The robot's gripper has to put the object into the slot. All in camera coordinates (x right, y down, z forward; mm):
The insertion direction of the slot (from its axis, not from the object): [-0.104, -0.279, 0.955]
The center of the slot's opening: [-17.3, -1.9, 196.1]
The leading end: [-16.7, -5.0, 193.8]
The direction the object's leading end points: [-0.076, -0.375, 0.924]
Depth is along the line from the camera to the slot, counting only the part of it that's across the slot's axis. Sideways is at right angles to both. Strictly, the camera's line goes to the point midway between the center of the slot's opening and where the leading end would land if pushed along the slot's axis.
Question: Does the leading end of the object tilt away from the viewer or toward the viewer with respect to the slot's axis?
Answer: toward

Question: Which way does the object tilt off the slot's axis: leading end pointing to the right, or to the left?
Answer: right

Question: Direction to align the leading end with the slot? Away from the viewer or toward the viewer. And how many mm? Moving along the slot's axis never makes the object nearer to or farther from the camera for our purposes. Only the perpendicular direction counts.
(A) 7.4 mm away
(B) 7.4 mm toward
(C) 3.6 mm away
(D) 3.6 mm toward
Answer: C

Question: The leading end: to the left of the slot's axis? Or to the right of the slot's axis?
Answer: right
